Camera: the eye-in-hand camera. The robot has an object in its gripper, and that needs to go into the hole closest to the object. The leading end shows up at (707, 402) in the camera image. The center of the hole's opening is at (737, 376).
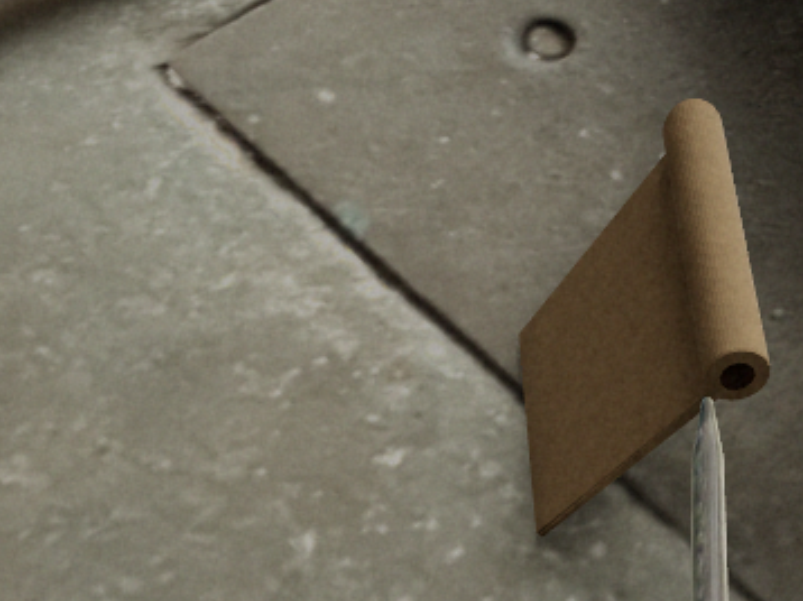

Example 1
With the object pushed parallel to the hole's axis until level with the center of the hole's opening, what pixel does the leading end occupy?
(703, 381)
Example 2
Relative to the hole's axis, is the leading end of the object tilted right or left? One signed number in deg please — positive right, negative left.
5
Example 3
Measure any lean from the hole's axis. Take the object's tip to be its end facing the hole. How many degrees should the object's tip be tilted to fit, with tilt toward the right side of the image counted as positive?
-5°
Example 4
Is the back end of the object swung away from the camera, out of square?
No
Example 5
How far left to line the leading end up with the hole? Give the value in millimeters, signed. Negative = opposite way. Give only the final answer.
-6.0
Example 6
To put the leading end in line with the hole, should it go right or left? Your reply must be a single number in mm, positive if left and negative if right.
-6.0
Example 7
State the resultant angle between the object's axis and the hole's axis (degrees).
16
